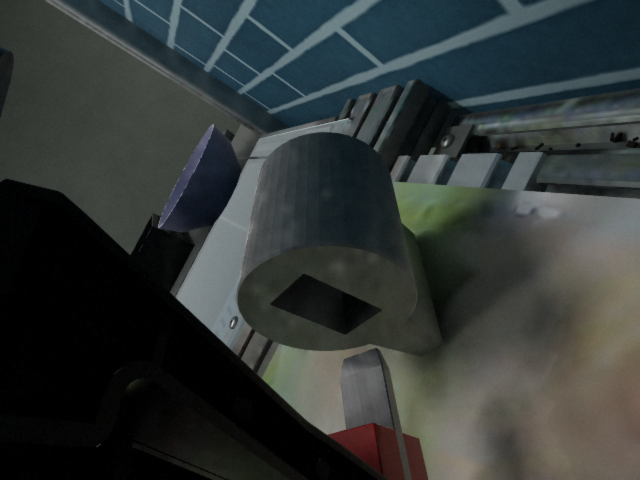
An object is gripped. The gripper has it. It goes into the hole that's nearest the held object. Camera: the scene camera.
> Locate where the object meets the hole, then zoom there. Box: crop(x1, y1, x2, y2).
crop(220, 180, 520, 480)
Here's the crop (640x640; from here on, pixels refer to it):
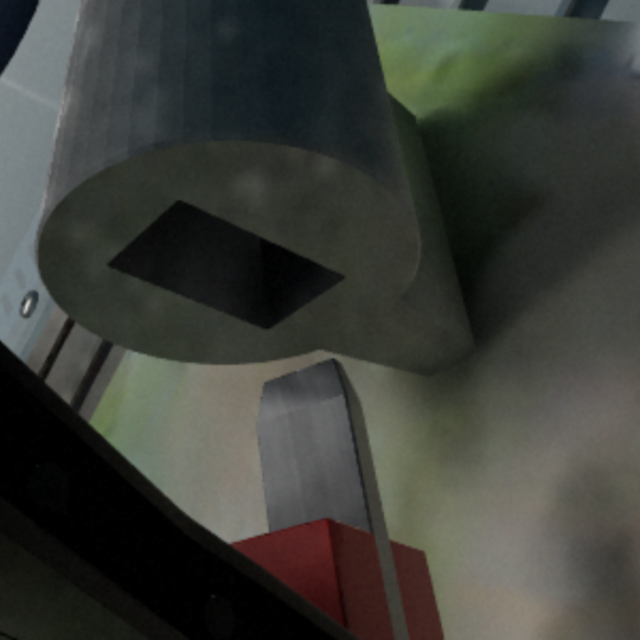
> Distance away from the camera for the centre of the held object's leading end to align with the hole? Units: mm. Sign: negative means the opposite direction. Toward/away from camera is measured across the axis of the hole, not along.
-5.5
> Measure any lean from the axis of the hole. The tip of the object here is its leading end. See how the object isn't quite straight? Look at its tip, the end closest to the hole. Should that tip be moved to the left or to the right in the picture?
Right
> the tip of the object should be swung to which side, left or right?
right
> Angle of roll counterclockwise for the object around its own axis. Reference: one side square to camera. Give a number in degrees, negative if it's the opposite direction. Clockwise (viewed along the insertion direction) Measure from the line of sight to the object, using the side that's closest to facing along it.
+26.9
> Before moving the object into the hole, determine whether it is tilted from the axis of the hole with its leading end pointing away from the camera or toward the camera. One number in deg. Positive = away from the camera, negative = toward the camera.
-5.5
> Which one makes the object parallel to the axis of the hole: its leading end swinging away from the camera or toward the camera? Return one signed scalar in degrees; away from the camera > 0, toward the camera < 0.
+5.5
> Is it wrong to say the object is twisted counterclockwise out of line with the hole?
Yes
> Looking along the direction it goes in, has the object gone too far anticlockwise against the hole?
No
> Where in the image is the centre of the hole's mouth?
(227, 271)
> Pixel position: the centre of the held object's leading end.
(301, 371)
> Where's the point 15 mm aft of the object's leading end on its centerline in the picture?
(322, 506)
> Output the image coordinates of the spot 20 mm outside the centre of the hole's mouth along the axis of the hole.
(230, 427)
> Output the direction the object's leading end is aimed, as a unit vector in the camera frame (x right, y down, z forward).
[-0.08, -0.77, 0.64]
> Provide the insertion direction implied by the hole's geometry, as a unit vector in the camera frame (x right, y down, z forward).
[-0.01, -0.71, 0.70]
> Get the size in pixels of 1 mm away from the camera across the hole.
4.7
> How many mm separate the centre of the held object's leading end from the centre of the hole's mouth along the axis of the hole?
11.0 mm
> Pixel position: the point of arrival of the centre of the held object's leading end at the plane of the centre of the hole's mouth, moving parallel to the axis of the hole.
(294, 292)
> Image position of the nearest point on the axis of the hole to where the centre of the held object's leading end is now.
(229, 351)
